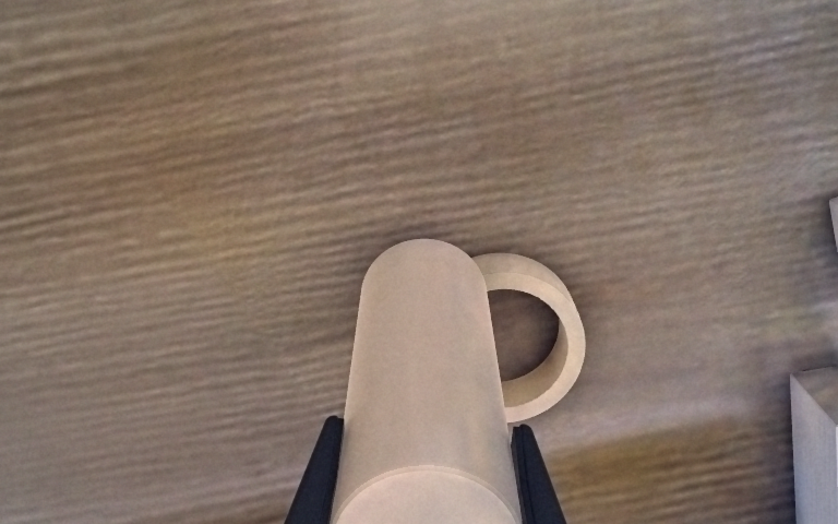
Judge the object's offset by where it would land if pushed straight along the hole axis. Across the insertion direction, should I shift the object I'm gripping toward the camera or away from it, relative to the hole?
I should shift it away from the camera.
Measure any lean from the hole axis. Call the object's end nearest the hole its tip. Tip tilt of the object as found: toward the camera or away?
As found, the tip is tilted 3° toward the camera.
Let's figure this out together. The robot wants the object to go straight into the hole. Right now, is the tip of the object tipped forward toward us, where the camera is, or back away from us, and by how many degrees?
Forward toward us, 3 degrees.
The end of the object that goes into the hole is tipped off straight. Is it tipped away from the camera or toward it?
toward
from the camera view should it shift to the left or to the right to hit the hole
to the right
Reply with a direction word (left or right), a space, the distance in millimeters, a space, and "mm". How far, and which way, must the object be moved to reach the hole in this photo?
right 17.4 mm
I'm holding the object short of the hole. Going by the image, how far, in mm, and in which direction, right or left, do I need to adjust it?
17.4 mm, right
